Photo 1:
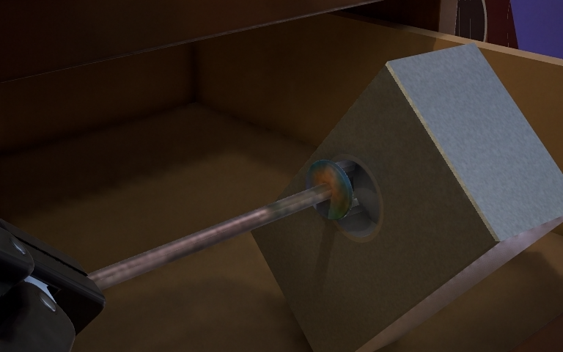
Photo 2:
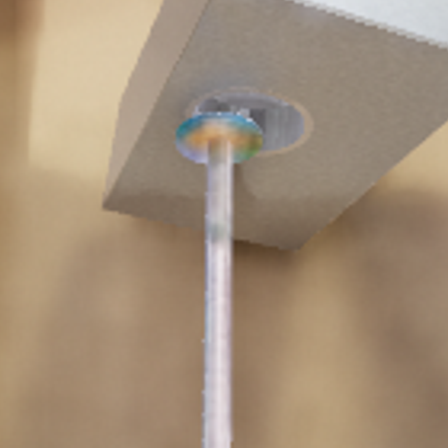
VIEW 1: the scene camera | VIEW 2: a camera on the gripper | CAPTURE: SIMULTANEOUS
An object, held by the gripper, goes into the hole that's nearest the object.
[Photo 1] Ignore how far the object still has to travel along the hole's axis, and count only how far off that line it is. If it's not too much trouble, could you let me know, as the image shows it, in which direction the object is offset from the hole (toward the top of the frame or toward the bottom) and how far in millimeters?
Toward the top of the frame, 4.6 mm
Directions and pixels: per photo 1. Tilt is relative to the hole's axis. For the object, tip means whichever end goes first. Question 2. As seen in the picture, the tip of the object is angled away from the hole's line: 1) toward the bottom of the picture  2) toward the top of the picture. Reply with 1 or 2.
2
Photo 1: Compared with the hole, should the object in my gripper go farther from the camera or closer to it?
It should go closer to the camera.
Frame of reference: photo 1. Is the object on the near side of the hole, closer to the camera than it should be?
No
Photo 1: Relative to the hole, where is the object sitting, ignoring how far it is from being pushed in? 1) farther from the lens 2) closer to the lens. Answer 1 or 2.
1
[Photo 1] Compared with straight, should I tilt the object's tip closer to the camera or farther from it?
Closer to the camera.
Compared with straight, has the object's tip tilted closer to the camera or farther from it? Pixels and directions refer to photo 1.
Farther from the camera.
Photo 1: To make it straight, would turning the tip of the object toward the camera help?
Yes
